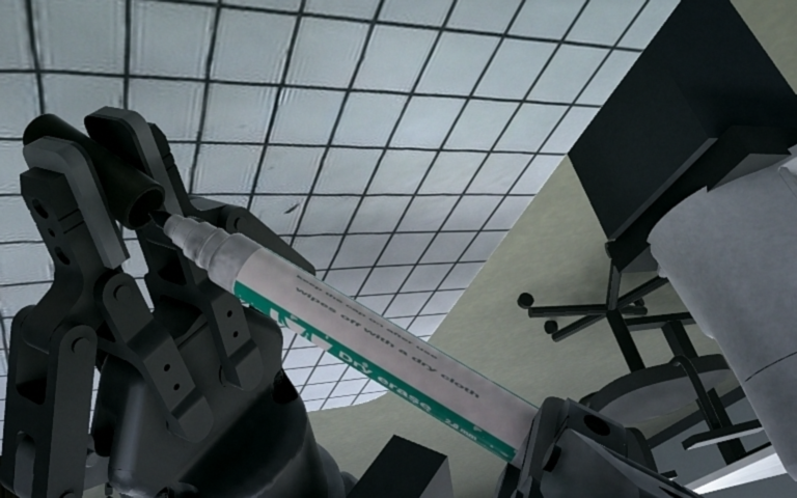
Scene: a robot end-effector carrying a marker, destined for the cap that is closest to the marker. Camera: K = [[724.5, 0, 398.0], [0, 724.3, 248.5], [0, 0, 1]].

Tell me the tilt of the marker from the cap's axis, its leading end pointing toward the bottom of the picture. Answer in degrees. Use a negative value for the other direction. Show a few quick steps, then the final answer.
Leading end at [150, 211]
50 mm back along its center line: [289, 294]
If it were straight, that would be at [282, 306]
The difference has a component of 13.7 px toward the top of the picture
At about 3.63 px/mm, that's 13.7 / 3.63 = 3.8 mm
Its tail end leans asin(3.8 / 50) = 4° that way, so its leading end points toward the bottom of the picture
=> 4
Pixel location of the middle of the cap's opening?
[146, 208]
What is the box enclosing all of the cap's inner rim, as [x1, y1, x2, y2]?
[128, 189, 162, 226]
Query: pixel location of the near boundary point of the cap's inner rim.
[136, 201]
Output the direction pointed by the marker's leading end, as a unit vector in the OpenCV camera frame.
[-0.85, -0.48, 0.22]
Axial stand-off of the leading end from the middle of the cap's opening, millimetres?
0.8 mm
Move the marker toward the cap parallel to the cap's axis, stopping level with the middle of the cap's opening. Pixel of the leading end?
[148, 210]
